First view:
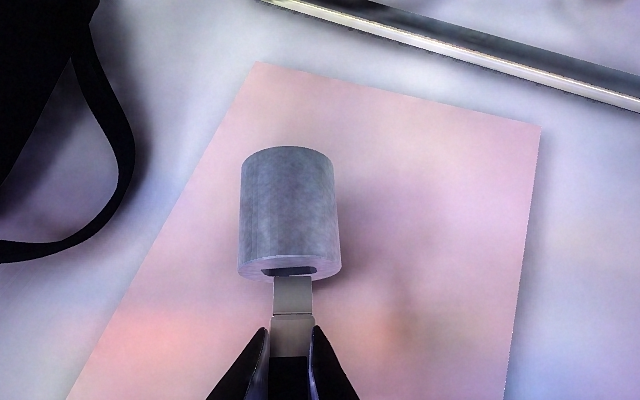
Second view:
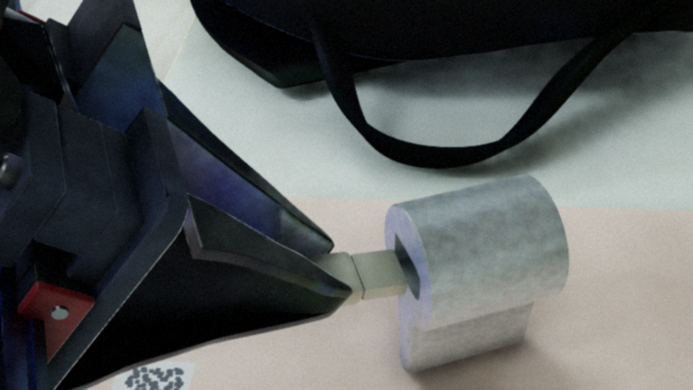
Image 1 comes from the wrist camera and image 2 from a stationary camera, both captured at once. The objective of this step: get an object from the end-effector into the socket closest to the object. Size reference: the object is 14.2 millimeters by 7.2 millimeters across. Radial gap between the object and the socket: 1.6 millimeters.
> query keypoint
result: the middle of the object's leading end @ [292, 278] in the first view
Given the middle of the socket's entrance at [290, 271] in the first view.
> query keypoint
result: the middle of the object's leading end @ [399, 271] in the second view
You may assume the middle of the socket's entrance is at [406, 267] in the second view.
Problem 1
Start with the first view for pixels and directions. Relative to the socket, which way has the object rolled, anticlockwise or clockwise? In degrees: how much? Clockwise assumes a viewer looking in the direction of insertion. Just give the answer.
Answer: Clockwise, 8 degrees

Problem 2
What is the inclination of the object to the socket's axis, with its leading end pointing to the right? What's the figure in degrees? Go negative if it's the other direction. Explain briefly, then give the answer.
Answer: Leading end at [292, 278]
30 mm back along its center line: [292, 381]
If it were straight, that would be at [295, 382]
The difference has a component of 2.3 px to the left
At about 3.57 px/mm, that's 2.3 / 3.57 = 0.6 mm
Its tail end leans asin(0.6 / 30) = 1° that way, so its leading end points to the right
So: 1

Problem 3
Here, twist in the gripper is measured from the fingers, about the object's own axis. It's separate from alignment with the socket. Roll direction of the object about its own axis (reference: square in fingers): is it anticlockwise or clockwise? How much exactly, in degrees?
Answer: Clockwise, 6 degrees

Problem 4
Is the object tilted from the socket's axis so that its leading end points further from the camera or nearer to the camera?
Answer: Further

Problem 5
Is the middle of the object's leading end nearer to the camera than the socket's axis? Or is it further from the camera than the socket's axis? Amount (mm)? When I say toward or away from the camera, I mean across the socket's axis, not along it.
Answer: Nearer, 0.4 mm

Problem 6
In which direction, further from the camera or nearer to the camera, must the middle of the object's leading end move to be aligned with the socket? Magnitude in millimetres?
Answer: Further, 0.4 mm

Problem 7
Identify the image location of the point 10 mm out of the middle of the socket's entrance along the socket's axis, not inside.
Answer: [290, 303]

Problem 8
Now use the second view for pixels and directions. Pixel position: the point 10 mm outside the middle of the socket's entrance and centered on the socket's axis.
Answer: [370, 276]

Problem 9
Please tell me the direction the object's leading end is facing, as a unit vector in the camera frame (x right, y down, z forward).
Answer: [0.94, -0.10, 0.33]

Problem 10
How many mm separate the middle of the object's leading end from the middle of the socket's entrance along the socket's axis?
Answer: 2.3 mm

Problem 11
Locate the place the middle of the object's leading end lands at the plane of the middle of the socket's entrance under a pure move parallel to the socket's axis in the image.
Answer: [408, 269]

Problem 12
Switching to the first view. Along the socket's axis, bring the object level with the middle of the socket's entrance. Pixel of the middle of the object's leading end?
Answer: [292, 271]

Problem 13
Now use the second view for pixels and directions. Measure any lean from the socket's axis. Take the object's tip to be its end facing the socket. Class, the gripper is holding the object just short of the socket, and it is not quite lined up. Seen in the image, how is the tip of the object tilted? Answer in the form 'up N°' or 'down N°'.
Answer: down 6°

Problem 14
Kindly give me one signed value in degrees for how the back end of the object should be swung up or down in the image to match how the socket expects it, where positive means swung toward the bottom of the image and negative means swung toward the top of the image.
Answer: +6°
